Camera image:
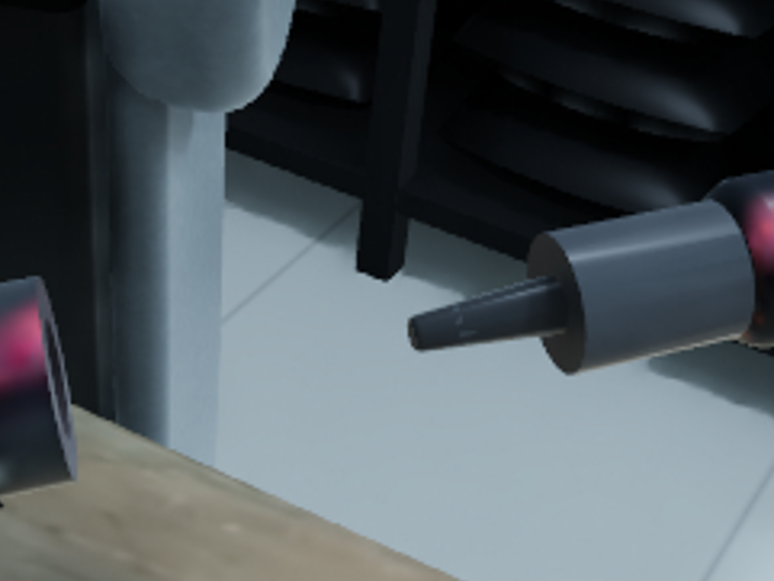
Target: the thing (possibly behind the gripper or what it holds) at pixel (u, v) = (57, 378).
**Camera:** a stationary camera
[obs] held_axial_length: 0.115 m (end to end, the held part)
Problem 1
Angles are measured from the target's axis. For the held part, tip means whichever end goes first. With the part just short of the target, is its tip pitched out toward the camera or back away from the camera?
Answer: Out toward the camera

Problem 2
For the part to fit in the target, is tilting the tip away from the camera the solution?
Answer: Yes

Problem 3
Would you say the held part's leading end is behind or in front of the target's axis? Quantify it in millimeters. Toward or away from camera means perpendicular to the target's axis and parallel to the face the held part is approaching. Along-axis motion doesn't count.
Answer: Unclear from this view: probably between 1.0 mm behind and 13.0 mm behind. A closer look or another angle would help.

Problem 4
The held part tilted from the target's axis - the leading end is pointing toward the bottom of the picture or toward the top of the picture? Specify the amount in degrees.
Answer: down, 1 degree

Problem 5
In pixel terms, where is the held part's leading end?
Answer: (411, 334)

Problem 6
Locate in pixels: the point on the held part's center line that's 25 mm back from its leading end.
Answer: (694, 274)

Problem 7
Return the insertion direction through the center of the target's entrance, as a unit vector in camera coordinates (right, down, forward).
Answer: [-0.97, 0.18, -0.14]

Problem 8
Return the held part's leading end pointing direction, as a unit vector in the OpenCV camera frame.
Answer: [-0.93, 0.17, -0.33]

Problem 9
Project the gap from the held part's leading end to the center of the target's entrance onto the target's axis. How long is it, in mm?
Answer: 26.8 mm

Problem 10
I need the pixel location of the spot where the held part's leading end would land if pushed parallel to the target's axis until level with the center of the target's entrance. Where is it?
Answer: (69, 403)
